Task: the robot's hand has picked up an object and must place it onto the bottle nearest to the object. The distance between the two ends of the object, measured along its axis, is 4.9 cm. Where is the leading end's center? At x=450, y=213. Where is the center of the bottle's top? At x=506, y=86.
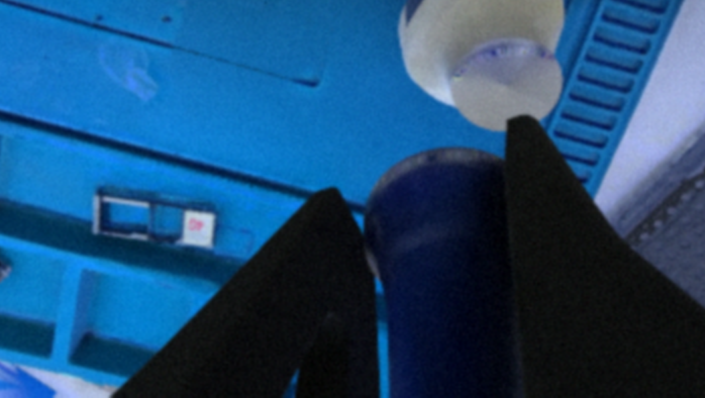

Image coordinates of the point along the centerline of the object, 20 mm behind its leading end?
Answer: x=457, y=344

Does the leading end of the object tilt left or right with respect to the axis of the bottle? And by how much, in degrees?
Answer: left, 1°

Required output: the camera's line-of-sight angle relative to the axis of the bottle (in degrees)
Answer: 29°

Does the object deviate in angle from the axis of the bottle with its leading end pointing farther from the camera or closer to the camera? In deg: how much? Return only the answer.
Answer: 0°

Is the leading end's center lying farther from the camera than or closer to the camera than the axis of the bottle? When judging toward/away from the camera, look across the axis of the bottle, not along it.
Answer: farther

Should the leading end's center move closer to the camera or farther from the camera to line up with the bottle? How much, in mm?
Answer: closer, 7 mm

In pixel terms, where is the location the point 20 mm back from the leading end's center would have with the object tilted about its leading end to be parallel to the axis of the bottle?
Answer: x=454, y=345

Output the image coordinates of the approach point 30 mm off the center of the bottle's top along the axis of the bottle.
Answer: x=534, y=214

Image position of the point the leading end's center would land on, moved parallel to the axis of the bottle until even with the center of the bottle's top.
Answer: x=447, y=129

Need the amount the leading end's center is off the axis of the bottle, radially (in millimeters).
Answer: 12 mm
